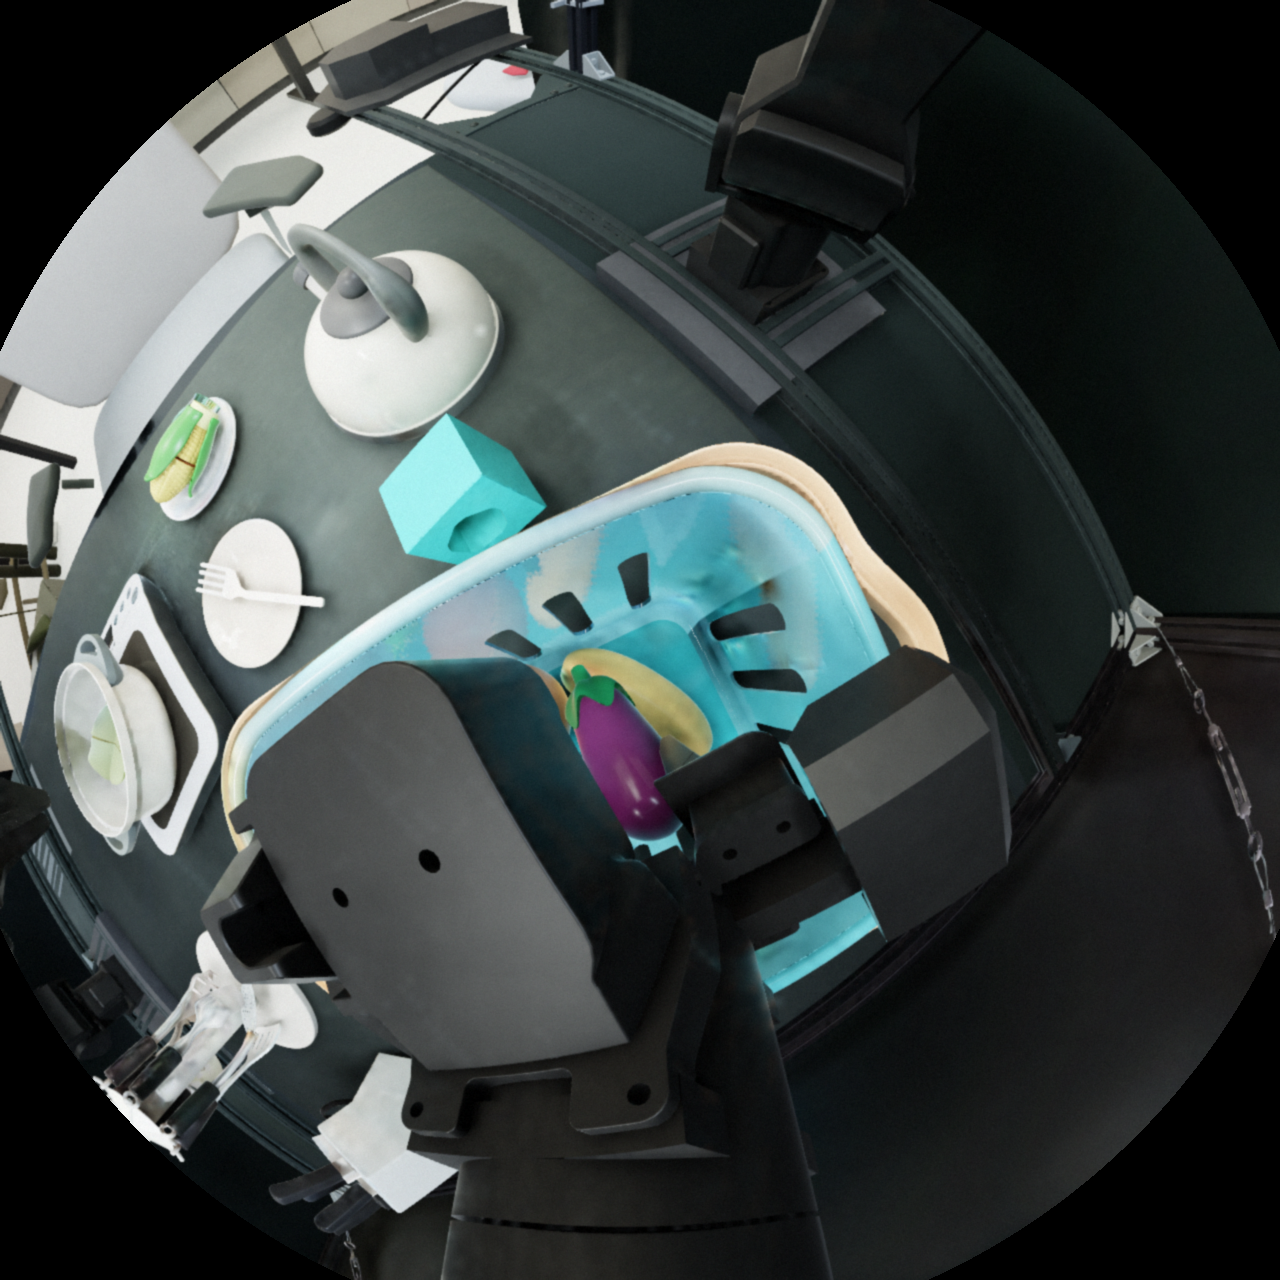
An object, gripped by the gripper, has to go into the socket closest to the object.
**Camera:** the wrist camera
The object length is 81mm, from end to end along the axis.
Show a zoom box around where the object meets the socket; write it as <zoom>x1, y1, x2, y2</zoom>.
<zoom>350, 360, 860, 870</zoom>
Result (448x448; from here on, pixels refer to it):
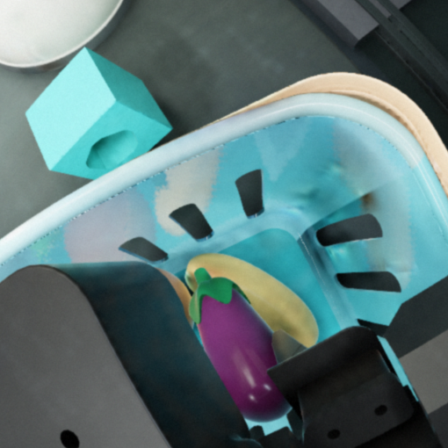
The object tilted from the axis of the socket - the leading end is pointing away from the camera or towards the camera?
Away
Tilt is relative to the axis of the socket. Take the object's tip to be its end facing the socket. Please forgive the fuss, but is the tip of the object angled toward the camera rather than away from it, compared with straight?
No
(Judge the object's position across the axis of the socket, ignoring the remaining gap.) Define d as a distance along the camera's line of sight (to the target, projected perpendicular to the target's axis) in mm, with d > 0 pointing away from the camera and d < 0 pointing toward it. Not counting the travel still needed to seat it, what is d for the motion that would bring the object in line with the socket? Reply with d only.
-16.3
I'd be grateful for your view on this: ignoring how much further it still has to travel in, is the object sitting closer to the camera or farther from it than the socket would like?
farther
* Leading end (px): (198,270)
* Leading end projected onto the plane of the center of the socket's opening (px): (131,157)
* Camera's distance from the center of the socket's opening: 22.3 cm
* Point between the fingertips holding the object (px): (245,360)
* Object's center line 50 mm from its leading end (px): (245,357)
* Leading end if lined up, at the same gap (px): (181,271)
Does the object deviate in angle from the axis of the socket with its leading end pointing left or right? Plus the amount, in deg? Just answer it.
Right, 4°
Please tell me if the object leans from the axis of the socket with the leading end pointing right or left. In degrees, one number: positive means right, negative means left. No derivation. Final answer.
4
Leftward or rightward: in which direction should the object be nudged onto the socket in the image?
Leftward
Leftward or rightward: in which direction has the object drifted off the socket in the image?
Rightward
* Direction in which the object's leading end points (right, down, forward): [-0.47, -0.74, 0.48]
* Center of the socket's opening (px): (112,150)
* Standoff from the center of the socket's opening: 73.5 mm
